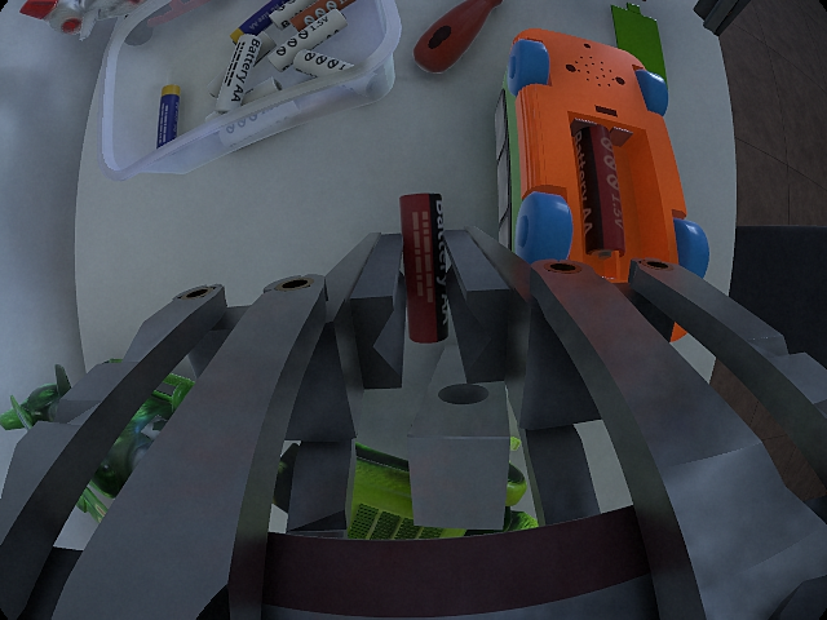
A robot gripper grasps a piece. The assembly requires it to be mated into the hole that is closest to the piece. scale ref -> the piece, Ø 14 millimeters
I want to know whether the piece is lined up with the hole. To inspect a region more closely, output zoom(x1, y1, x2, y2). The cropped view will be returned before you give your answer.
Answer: zoom(290, 210, 560, 480)
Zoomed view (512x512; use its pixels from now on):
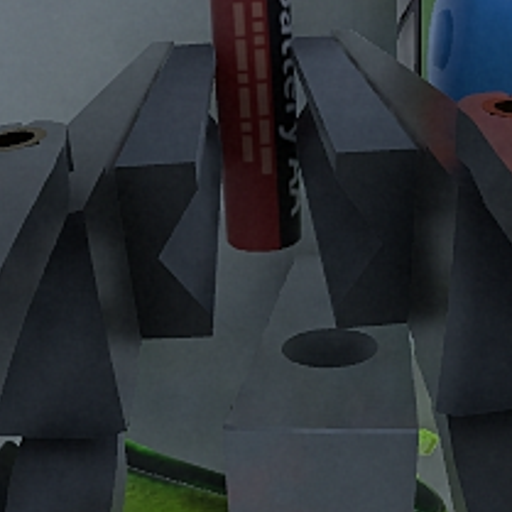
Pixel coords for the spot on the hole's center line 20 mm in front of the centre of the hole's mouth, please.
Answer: (327, 248)
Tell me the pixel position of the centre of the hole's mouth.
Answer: (330, 346)
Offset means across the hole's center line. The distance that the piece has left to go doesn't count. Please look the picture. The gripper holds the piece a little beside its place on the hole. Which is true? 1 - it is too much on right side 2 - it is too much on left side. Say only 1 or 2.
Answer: 2
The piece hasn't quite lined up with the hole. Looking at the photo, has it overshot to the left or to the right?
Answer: It has overshot to the left.
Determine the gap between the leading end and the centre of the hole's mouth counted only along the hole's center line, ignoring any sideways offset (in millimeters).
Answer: 20.9 mm
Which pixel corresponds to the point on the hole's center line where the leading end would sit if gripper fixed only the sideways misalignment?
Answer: (327, 243)
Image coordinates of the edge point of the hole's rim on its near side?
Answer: (332, 367)
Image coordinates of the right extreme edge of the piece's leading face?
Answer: (301, 244)
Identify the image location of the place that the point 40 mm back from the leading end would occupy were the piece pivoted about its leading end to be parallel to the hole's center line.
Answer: (252, 27)
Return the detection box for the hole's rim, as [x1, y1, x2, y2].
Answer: [281, 328, 378, 367]
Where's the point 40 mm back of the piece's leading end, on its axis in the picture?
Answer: (251, 27)
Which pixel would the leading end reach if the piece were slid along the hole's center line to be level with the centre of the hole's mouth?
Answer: (269, 349)
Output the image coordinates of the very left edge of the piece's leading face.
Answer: (228, 247)
